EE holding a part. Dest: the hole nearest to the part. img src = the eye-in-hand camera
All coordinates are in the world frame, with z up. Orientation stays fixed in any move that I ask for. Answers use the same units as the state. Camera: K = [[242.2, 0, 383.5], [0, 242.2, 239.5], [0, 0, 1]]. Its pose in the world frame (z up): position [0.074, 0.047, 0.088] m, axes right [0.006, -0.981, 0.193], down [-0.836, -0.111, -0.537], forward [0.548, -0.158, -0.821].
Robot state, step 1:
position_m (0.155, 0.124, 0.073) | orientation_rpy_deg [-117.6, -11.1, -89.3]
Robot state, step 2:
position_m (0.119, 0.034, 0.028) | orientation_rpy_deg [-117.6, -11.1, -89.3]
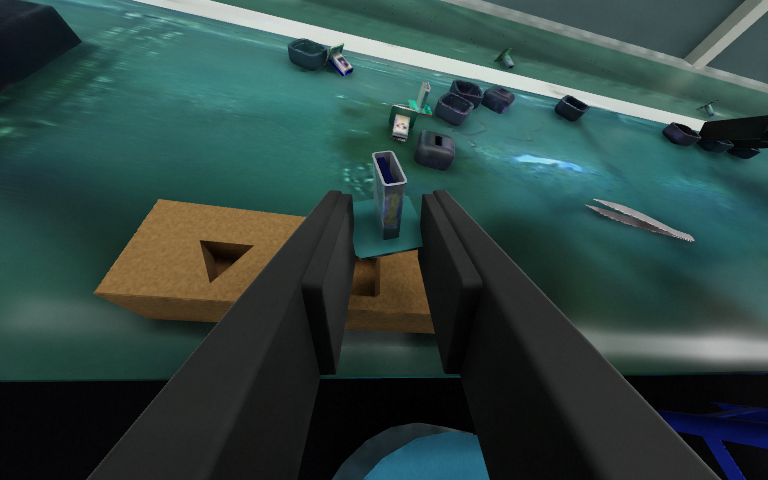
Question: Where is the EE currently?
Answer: (0.119, 0.034, 0.028)

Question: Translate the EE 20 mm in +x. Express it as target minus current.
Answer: (0.020, 0.000, 0.000)
